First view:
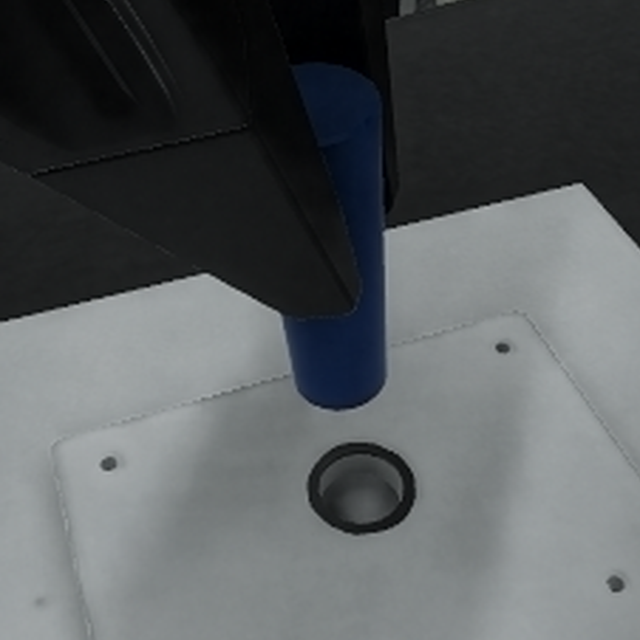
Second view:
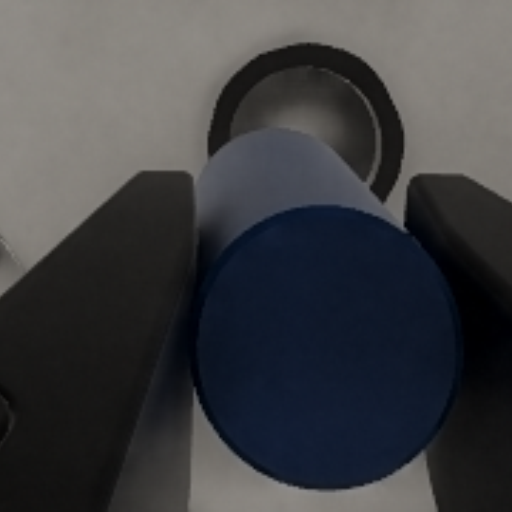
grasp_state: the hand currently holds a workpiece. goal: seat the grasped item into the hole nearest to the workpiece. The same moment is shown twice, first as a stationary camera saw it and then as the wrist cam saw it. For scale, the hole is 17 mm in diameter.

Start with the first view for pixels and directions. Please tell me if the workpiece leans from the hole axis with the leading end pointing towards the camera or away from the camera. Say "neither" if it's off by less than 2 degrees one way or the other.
neither
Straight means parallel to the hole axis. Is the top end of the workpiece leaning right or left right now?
Left
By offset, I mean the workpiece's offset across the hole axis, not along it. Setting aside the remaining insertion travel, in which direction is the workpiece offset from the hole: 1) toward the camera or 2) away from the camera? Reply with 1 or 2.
2
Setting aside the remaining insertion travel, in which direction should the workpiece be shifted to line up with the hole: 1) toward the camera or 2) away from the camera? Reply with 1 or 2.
1
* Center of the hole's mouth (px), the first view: [361, 486]
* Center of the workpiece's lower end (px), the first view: [340, 375]
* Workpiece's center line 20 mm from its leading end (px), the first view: [330, 290]
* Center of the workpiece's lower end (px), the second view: [276, 216]
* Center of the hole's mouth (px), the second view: [305, 144]
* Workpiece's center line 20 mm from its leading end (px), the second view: [292, 256]
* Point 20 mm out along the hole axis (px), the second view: [313, 152]
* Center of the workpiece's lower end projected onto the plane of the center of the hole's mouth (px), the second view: [271, 192]
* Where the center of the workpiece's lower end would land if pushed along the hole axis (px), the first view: [340, 465]
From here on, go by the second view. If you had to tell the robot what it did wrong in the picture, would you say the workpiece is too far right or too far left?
I'd say it's too far left.
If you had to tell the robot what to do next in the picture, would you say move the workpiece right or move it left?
I'd say move it right.
